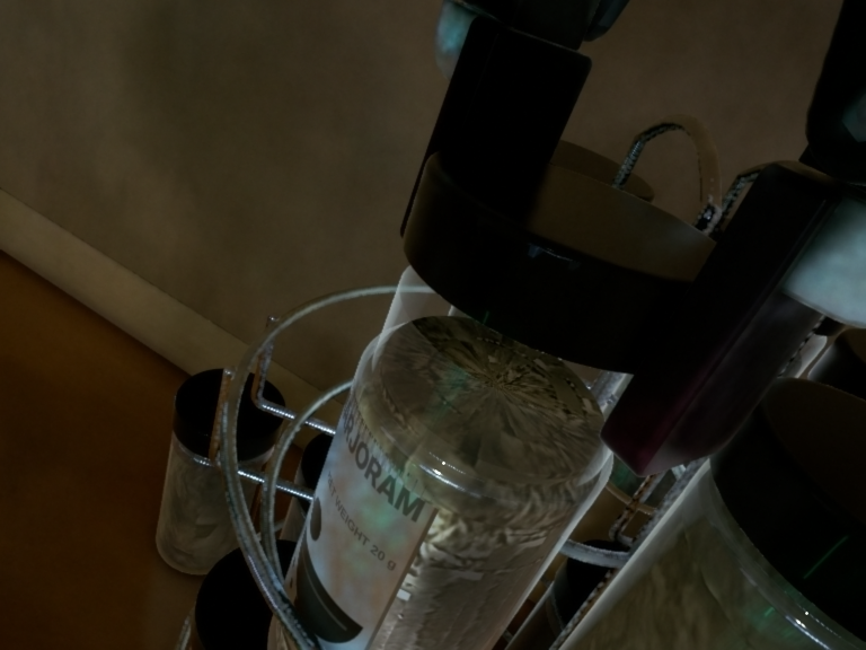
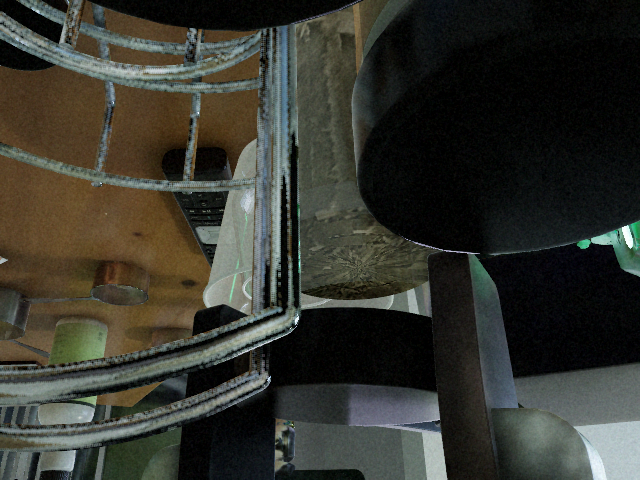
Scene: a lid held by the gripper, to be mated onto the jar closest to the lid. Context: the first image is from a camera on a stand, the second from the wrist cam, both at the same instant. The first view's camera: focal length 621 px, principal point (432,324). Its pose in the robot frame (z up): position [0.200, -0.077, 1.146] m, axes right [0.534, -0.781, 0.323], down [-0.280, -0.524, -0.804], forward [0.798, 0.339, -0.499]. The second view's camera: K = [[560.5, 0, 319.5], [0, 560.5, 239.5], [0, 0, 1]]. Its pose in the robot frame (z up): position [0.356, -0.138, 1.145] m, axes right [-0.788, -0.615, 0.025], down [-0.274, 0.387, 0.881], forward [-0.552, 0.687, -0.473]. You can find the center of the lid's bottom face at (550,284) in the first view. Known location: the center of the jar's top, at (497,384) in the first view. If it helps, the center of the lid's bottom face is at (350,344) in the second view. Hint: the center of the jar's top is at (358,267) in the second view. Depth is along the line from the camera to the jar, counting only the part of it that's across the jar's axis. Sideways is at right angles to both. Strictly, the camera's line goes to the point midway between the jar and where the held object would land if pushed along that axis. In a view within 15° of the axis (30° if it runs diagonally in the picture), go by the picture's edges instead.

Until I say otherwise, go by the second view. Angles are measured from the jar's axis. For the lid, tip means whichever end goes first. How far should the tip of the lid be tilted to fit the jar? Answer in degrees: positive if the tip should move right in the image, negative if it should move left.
-3°
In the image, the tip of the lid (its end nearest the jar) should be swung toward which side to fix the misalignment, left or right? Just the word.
left
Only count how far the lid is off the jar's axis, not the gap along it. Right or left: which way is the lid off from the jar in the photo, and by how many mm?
Left, 2.6 mm
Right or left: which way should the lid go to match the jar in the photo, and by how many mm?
Right, 2.6 mm
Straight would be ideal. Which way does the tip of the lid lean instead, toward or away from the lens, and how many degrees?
Toward the lens, 2°
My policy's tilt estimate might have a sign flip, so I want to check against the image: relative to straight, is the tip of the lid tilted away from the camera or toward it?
The tip is tilted toward the camera.
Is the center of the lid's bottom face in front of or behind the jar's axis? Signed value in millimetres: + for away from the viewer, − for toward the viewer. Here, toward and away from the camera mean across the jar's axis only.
-1.9
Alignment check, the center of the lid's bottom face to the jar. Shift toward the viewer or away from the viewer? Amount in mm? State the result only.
1.9 mm away
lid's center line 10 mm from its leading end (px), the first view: (577,221)
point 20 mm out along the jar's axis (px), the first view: (550,276)
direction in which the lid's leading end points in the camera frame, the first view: [-0.29, 0.84, 0.46]
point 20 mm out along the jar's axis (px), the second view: (363,357)
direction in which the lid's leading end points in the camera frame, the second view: [0.03, -0.90, 0.44]
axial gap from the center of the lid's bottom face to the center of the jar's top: 17.7 mm
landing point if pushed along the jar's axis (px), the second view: (346,264)
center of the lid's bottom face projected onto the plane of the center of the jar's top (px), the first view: (504,376)
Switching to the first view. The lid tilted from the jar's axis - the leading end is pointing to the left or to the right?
right
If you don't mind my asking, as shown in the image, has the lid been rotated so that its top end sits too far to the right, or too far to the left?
Its top end sits 3° too far to the left.
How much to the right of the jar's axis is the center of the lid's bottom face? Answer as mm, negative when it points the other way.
0.4
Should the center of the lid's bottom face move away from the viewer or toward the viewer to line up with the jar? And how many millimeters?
3.2 mm toward
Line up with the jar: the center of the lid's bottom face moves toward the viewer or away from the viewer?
toward
